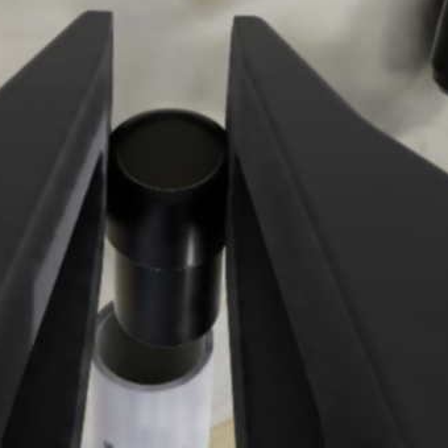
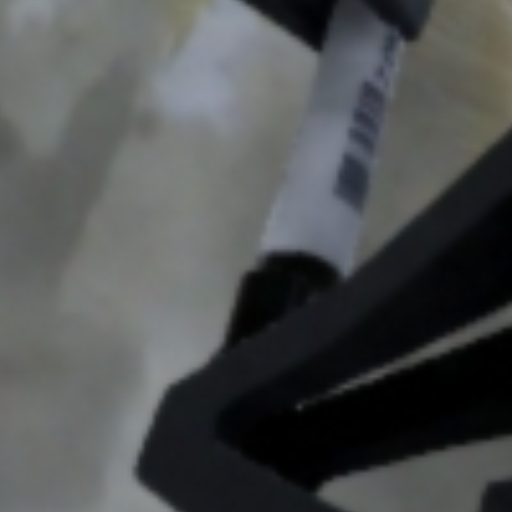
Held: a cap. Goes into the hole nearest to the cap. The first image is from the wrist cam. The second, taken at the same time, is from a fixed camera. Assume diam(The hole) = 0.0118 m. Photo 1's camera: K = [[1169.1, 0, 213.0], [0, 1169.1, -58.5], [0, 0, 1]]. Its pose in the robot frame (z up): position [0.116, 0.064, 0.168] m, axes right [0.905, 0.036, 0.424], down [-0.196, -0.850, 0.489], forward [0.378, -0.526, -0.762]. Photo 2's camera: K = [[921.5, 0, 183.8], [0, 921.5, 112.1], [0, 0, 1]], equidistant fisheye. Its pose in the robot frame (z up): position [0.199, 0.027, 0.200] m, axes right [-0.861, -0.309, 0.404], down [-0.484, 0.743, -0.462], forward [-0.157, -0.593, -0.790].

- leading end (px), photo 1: (167, 305)
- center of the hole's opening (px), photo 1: (151, 337)
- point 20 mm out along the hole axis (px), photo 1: (152, 206)
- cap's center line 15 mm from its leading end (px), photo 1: (168, 212)
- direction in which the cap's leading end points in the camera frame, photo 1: [-0.03, 0.82, 0.57]
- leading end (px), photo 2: (278, 287)
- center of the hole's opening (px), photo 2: (300, 274)
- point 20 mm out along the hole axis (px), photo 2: (265, 392)
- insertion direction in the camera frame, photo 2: [0.31, -0.74, 0.60]
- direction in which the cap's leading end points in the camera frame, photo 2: [0.27, -0.73, 0.63]
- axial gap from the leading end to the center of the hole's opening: 0.0030 m
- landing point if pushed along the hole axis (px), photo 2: (284, 270)
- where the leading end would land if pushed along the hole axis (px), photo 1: (166, 323)

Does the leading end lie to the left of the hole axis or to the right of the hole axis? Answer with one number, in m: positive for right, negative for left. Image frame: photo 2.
-0.0026

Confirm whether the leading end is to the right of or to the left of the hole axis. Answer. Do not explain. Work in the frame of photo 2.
left

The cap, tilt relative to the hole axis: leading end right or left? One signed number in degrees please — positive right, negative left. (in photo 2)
-2

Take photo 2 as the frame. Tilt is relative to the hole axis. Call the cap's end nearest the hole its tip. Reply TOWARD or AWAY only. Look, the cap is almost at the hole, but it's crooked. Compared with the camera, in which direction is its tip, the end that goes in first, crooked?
AWAY
